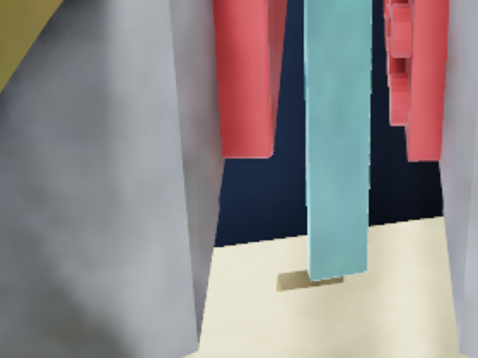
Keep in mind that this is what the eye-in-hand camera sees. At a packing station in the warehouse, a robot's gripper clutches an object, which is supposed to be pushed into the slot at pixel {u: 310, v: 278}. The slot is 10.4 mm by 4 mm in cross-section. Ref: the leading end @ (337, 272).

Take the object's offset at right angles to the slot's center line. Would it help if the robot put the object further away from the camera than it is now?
Yes
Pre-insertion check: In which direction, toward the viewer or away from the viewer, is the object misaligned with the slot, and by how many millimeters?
Toward the viewer, 15.3 mm
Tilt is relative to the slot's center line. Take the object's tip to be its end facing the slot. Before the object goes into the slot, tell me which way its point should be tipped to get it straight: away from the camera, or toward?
Toward
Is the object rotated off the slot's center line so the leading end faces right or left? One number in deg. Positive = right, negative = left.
-7
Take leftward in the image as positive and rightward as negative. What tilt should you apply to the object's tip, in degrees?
-7°
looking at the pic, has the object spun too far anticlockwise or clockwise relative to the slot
anticlockwise
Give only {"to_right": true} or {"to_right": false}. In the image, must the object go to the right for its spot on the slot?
{"to_right": false}
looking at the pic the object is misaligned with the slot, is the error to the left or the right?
to the right
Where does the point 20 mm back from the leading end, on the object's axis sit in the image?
(337, 159)
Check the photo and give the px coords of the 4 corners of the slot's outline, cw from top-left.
(277, 273), (343, 264), (344, 282), (276, 292)
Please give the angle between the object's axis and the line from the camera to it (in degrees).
43°
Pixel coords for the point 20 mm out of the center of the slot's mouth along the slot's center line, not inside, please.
(290, 169)
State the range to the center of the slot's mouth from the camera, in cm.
17.3 cm
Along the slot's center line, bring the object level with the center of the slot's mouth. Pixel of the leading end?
(350, 345)
